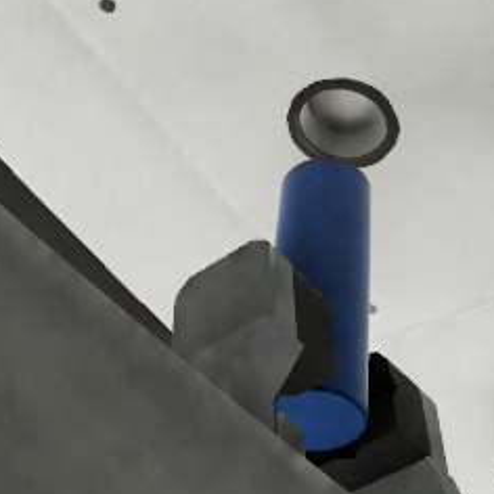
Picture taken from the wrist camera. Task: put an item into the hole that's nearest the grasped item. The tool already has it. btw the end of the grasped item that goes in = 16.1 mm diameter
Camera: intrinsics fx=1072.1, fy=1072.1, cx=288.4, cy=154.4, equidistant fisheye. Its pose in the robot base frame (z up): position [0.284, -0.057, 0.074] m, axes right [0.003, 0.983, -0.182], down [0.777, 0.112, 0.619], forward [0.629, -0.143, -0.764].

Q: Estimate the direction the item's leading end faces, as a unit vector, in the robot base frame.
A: [-0.02, -0.13, -0.99]
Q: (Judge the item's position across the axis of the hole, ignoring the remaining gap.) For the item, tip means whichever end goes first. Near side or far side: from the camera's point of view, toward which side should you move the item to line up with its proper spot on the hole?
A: Far side
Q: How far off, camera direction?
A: 1.8 mm too close to the camera.
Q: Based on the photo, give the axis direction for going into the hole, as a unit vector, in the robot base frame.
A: [0.00, 0.00, -1.00]
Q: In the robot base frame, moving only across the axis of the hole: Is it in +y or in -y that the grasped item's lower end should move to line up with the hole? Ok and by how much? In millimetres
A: -y, 0.1 mm
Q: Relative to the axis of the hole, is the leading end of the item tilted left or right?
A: left
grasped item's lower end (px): (326, 190)
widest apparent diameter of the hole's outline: 88 px
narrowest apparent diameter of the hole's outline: 69 px
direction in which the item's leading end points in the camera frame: [0.06, -0.64, 0.77]
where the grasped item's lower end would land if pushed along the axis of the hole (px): (343, 118)
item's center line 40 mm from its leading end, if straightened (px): (284, 362)
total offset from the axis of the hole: 1.8 mm
